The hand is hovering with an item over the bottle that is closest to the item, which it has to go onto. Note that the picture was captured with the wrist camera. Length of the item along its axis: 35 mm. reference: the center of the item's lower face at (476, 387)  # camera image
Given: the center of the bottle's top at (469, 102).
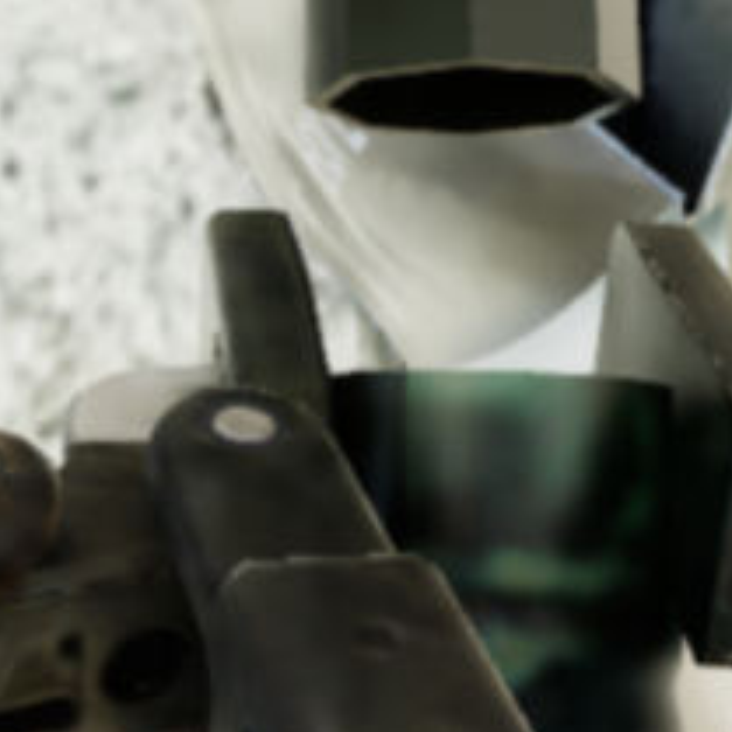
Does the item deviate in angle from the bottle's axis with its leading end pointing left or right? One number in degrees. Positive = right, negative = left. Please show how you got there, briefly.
Leading end at (476, 387)
10 mm back along its center line: (477, 513)
If it were straight, that would be at (478, 513)
The difference has a component of 0.7 px left
At about 12.8 px/mm, that's 0.7 / 12.8 = 0.1 mm
Its tail end leans asin(0.1 / 10) = 1° that way, so its leading end points right
Answer: 1
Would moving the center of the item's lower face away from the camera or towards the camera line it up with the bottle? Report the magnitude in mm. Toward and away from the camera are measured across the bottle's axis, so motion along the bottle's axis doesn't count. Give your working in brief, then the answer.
Leading end at (476, 387), bottle at (469, 102)
Gap along the axis ≈ 21.1 mm
Pushed straight on, it lands at (472, 132)
Its miss has a component of 30.6 px away from the camera
Scale that way ≈ 2.84 px/mm
Offset = 30.6 / 2.84 = 10.8 mm
Answer: towards, 10.8 mm
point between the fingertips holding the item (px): (438, 317)
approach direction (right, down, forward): [0.03, -0.98, 0.22]
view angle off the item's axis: 85°
